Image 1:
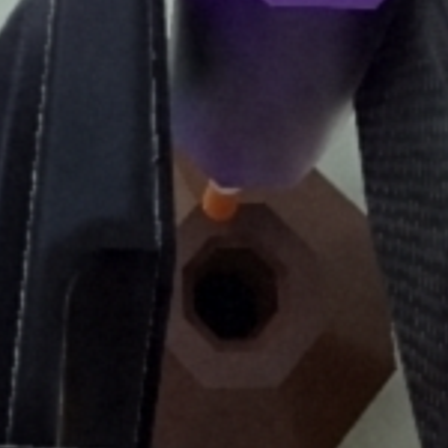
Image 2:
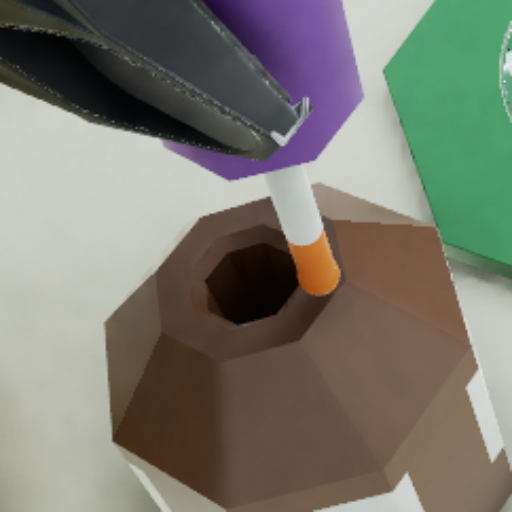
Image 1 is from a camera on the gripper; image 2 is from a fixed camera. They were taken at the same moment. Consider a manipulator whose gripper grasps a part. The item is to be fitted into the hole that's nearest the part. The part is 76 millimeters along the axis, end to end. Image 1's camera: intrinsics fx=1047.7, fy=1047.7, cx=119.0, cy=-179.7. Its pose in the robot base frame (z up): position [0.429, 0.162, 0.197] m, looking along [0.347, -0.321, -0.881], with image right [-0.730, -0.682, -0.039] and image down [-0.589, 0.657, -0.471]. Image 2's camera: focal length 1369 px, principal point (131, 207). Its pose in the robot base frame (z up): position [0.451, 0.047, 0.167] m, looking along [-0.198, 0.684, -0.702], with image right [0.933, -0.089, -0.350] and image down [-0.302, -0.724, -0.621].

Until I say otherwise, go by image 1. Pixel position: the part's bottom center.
(218, 207)
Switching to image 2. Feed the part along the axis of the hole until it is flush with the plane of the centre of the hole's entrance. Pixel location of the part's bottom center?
(326, 295)
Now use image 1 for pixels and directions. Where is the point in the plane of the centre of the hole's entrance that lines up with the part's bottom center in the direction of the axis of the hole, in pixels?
(217, 209)
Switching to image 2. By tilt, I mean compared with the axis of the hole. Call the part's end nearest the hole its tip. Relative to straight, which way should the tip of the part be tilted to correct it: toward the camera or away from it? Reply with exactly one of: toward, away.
toward
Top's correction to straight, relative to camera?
9° away from the camera.
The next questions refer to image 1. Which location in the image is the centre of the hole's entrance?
(236, 291)
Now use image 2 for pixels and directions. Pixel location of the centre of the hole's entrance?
(247, 275)
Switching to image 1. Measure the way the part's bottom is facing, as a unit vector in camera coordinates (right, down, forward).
[-0.02, 0.60, 0.80]
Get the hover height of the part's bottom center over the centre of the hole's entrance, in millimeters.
2.1 mm
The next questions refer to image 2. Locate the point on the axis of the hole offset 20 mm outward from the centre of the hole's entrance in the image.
(192, 164)
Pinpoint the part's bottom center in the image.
(322, 284)
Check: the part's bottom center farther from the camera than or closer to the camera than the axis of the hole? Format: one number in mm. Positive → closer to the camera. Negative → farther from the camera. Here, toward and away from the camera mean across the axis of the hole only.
7.5
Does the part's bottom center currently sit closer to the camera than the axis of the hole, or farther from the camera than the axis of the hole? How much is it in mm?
Closer, 7.5 mm
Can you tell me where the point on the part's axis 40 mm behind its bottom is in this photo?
(248, 64)
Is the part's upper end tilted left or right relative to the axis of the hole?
Right
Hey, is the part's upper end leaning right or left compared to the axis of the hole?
Right
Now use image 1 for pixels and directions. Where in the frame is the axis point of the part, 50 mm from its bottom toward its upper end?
(267, 47)
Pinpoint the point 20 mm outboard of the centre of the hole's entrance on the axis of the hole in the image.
(246, 278)
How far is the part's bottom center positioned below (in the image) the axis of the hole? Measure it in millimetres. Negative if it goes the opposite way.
-10.2
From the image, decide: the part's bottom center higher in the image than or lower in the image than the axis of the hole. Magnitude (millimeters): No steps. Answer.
Higher, 10.2 mm
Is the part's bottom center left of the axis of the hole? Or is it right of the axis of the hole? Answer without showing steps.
Left
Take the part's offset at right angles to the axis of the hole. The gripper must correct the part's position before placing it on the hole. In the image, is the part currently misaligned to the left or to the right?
To the left
